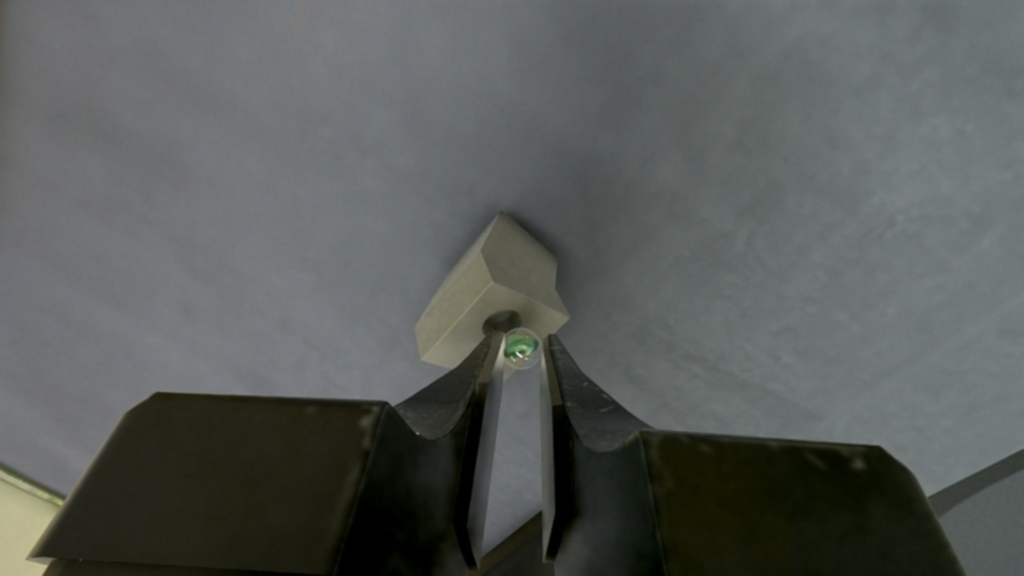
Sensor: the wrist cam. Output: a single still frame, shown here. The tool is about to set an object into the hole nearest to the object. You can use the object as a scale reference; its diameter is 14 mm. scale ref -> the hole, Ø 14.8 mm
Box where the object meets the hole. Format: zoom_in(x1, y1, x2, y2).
zoom_in(470, 280, 570, 380)
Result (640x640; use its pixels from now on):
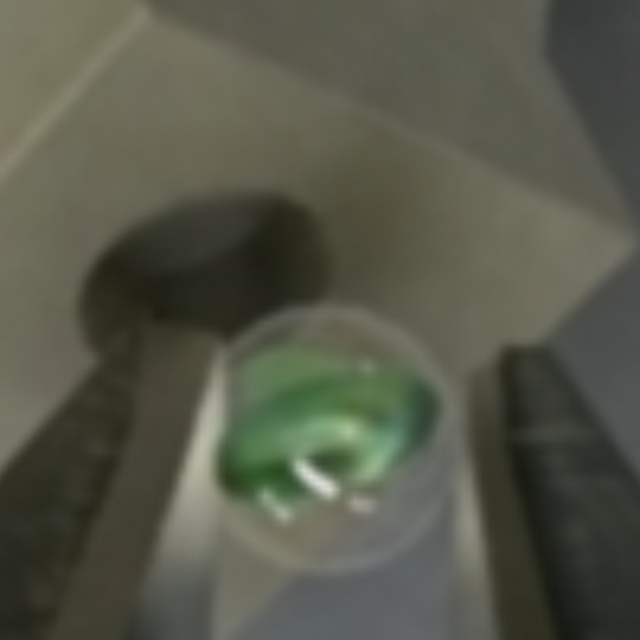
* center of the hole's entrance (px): (207, 288)
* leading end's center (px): (289, 329)
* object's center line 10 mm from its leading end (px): (343, 487)
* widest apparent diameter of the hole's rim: 269 px
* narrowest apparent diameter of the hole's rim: 175 px
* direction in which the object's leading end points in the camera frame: [-0.28, -0.77, 0.58]
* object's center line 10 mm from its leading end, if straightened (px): (346, 468)
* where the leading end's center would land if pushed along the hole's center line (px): (265, 271)
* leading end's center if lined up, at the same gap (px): (230, 347)
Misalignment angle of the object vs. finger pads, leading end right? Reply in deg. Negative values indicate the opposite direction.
-19.8
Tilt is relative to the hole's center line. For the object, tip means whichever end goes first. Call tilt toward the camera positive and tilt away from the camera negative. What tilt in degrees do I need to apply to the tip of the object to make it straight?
-9.2°
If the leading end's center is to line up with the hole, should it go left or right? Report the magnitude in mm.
left, 3.3 mm
